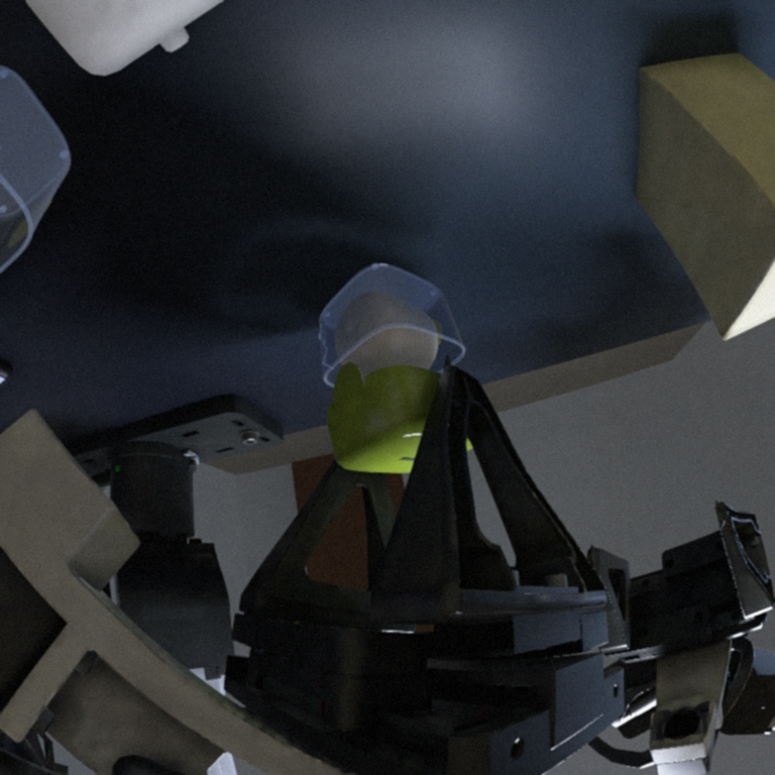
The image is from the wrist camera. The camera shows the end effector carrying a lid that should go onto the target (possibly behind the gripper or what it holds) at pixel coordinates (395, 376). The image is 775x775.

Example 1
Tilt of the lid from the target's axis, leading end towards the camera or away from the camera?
Away
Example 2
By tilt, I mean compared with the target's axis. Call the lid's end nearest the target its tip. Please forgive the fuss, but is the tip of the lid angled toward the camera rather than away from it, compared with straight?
No
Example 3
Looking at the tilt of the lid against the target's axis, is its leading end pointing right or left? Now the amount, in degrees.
Right, 2 deg
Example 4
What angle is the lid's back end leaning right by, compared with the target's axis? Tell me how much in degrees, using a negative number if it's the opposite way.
-2
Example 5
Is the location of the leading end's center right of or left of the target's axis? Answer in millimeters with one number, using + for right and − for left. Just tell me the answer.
0
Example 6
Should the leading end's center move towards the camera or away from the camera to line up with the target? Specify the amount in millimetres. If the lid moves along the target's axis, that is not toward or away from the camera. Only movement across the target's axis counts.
Away, 4 mm
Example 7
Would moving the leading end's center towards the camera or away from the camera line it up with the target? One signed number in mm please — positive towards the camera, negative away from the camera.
-4
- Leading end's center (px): [395, 378]
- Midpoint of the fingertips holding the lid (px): [406, 412]
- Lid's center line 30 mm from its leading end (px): [411, 457]
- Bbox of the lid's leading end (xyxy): [336, 358, 446, 393]
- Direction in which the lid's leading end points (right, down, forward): [-0.16, -0.88, 0.44]
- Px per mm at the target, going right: 2.7
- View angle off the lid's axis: 62 deg
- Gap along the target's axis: 3 mm
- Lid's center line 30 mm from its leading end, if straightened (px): [413, 457]
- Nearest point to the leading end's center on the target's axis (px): [397, 382]
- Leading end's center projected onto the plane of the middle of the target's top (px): [394, 371]
